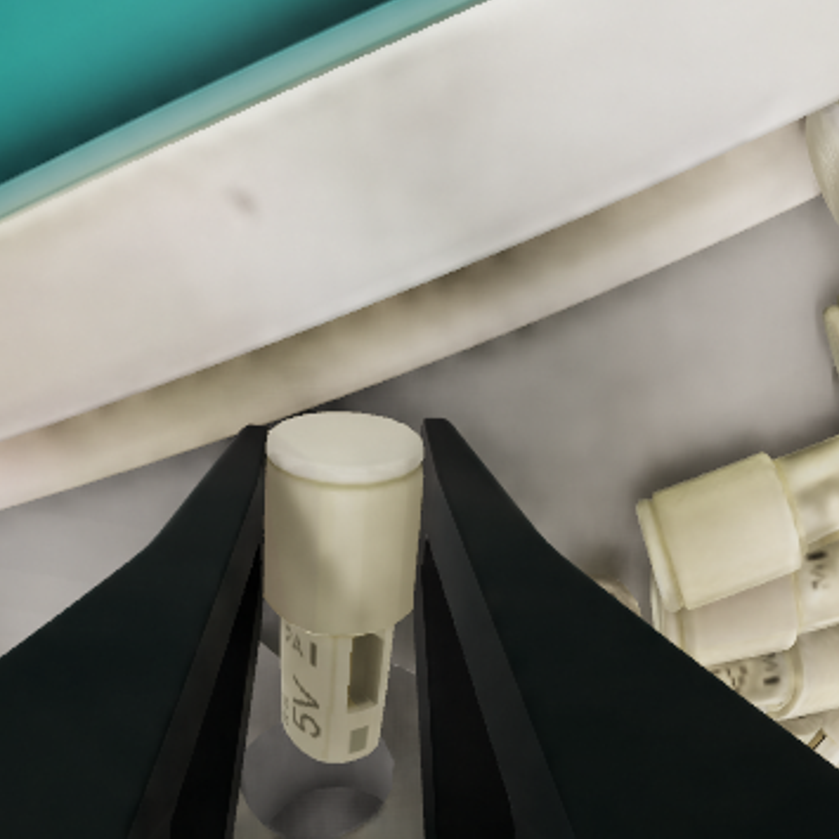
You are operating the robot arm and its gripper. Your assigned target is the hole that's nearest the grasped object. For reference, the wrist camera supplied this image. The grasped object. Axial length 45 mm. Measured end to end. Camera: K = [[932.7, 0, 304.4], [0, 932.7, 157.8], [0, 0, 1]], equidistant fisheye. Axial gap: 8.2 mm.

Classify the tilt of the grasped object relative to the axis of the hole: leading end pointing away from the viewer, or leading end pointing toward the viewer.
toward
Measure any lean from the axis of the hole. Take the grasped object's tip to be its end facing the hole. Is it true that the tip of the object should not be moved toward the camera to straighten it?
Yes
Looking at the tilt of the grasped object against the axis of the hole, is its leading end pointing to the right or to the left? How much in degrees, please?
12° left
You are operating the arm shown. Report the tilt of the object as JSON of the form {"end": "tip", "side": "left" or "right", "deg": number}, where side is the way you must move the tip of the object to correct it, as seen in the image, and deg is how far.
{"end": "tip", "side": "right", "deg": 12}
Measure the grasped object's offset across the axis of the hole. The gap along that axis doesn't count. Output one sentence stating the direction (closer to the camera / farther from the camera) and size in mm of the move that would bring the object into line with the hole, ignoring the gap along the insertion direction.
Move it 1.3 mm closer to the camera.
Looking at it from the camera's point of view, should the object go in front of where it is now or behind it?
front
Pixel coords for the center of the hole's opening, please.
[312, 775]
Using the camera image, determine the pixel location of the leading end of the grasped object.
[330, 732]
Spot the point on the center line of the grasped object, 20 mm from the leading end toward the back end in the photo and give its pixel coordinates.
[336, 613]
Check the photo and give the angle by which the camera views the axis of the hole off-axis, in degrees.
32
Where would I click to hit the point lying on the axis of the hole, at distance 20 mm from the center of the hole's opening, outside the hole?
[291, 697]
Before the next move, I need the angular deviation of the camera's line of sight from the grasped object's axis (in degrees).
51
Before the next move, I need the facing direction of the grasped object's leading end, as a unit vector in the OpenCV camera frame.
[-0.03, 1.00, 0.07]
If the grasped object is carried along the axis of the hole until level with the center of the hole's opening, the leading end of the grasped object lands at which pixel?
[337, 762]
